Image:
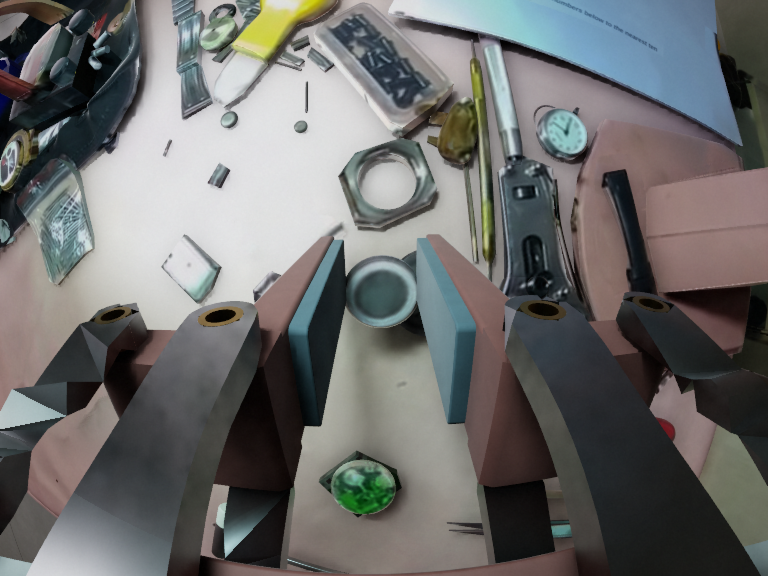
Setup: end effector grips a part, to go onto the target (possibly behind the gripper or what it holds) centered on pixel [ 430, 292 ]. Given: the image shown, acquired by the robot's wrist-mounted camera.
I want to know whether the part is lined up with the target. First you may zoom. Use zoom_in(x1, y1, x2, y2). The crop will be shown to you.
zoom_in(230, 120, 490, 380)
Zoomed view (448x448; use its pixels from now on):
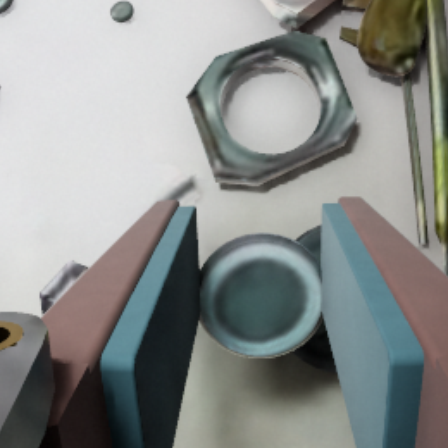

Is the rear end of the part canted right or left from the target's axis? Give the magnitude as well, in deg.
Can't tell exactly from this view: probably between 19° left and 9° right. I'd look again from closer, or from another side.

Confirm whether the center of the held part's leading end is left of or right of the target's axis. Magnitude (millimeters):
18 mm left

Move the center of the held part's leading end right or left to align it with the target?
Right

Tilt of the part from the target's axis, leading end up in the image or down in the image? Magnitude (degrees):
Unclear from this view: somewhere between 33° up and 5° up. A closer look or another angle would help.

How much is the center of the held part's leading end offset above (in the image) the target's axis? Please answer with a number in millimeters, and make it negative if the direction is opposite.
1

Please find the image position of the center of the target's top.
(344, 297)

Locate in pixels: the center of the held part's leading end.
(261, 294)

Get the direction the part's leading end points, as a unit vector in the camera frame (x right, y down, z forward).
[-0.02, -0.34, 0.94]

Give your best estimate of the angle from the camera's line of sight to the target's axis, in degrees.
7

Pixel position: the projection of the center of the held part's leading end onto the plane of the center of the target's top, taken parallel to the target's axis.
(261, 294)
